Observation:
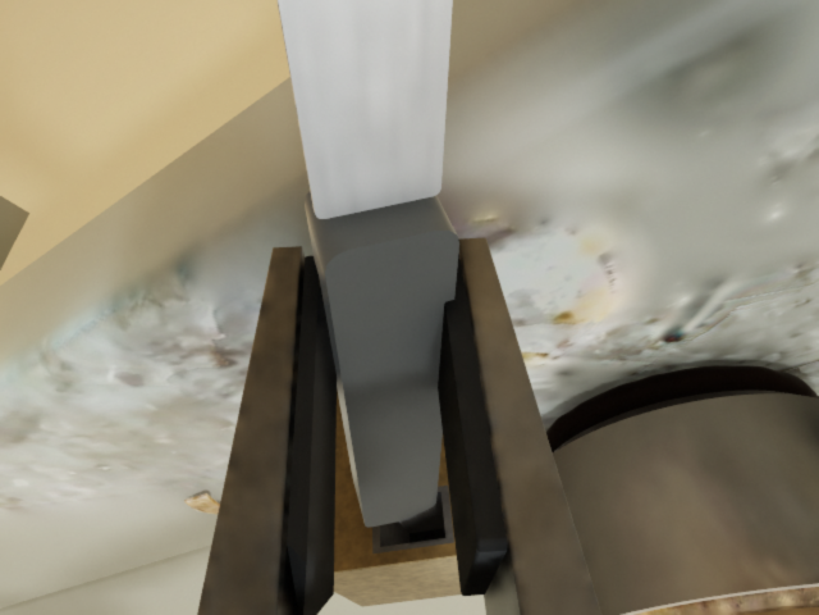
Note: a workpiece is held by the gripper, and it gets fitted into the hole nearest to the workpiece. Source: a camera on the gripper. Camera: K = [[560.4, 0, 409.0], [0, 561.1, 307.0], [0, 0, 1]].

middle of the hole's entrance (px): (411, 518)
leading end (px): (394, 497)
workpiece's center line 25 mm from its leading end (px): (392, 457)
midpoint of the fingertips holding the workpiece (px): (383, 299)
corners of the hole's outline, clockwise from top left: (379, 501), (441, 491), (445, 537), (380, 547)
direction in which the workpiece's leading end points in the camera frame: [0.00, 0.62, 0.79]
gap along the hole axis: 23 mm
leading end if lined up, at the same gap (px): (388, 492)
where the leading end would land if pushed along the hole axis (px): (416, 523)

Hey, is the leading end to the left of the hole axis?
no

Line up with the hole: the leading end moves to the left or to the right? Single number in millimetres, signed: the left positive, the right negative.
2

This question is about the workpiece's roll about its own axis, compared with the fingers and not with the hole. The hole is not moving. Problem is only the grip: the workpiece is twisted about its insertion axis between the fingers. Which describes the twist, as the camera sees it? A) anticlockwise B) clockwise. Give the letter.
A

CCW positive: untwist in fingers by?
-14°

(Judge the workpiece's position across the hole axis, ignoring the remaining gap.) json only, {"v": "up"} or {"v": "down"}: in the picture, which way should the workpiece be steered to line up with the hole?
{"v": "up"}

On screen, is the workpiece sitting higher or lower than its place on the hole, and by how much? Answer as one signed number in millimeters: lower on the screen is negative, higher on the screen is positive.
-1 mm

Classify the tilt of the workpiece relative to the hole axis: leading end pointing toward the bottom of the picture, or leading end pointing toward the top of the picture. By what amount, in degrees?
down, 1°

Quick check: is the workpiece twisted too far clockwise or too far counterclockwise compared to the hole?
counterclockwise

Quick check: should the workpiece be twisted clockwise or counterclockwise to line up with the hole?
clockwise
